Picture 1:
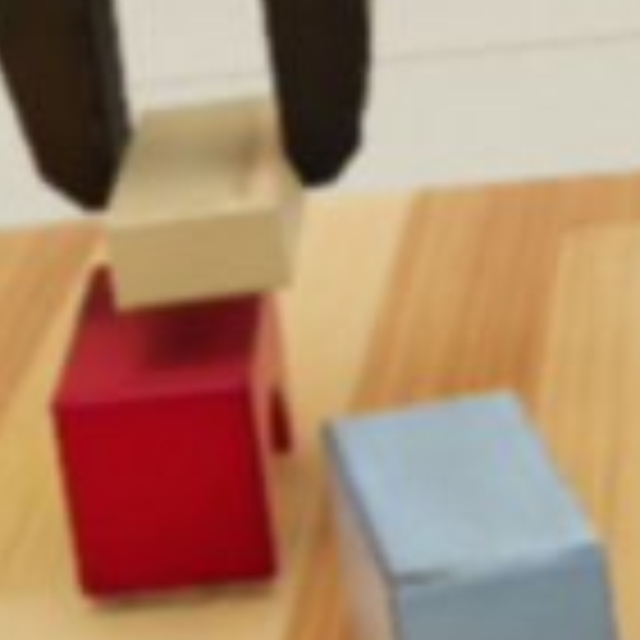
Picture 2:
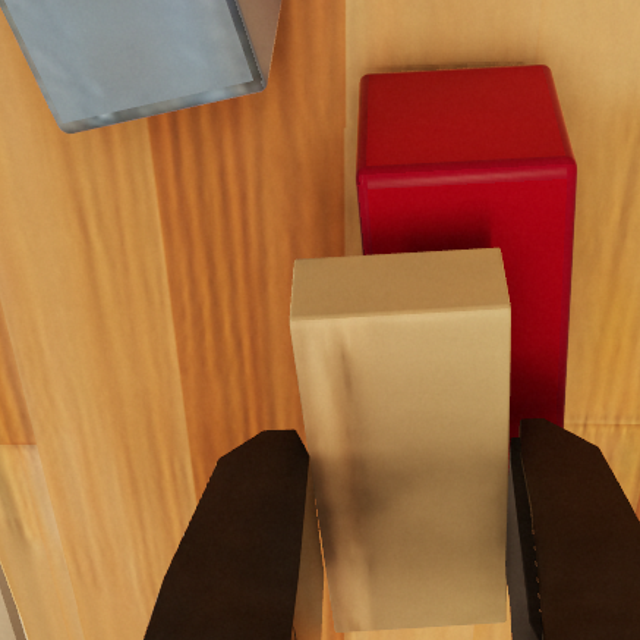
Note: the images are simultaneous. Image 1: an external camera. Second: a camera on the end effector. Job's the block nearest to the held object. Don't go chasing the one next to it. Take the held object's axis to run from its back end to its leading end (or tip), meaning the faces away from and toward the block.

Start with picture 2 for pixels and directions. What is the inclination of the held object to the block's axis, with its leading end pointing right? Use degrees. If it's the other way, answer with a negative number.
-1
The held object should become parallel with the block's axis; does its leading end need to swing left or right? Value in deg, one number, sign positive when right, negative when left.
1
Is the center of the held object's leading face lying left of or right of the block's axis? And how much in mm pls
Left, 9.4 mm
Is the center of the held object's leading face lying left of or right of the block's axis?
Left
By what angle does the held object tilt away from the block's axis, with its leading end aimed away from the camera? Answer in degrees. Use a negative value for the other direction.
0
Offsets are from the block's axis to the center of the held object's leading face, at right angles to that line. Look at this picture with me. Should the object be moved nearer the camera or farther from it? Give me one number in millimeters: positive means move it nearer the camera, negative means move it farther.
+3.9 mm
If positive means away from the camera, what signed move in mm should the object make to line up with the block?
-3.9 mm
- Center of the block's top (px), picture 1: (164, 318)
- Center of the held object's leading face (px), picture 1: (218, 235)
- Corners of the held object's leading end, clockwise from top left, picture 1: (152, 186), (311, 166), (293, 290), (116, 311)
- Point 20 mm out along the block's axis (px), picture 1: (145, 191)
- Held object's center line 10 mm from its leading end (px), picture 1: (208, 171)
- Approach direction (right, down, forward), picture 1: [0.14, 0.96, 0.24]
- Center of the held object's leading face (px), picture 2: (408, 426)
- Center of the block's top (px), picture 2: (470, 352)
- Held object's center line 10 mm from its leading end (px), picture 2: (411, 478)
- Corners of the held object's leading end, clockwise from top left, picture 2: (294, 255), (500, 243), (497, 559), (337, 568)
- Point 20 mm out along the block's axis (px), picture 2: (479, 449)
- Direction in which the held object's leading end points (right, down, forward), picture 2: [-0.04, -0.63, 0.77]
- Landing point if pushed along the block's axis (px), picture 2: (407, 376)
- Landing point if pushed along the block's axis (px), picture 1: (228, 302)
